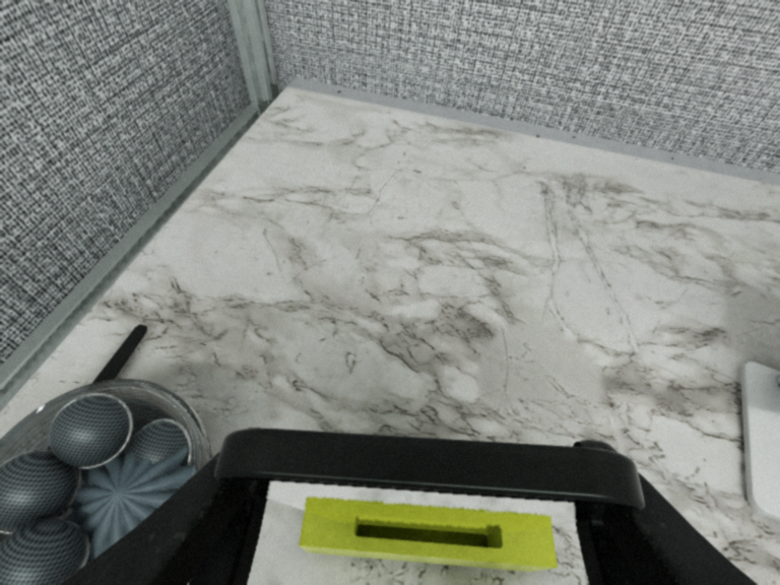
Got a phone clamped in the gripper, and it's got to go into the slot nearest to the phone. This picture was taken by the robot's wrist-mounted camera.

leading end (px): [416, 519]
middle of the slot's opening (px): [428, 531]
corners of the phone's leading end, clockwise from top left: [353, 504], [481, 514], [482, 534], [351, 523]
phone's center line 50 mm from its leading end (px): [417, 509]
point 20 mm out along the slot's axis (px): [433, 526]
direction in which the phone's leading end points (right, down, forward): [0.05, 0.53, 0.85]

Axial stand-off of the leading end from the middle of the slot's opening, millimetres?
Unclear from nearly end-on: roughly 10 to 35 mm. A side view would help.
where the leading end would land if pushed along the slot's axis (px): [412, 525]

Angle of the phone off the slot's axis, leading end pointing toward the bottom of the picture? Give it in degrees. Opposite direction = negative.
-4

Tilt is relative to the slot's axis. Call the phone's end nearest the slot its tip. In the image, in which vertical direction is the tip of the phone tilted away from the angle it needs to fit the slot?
Up

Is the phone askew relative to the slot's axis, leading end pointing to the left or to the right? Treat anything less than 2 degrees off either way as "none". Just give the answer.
right

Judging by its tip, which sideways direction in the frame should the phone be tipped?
Left

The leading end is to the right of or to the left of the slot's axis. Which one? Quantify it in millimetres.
left, 7.7 mm

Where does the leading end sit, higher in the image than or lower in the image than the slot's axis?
higher

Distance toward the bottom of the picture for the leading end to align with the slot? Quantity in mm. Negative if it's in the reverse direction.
2.6
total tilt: 7 degrees
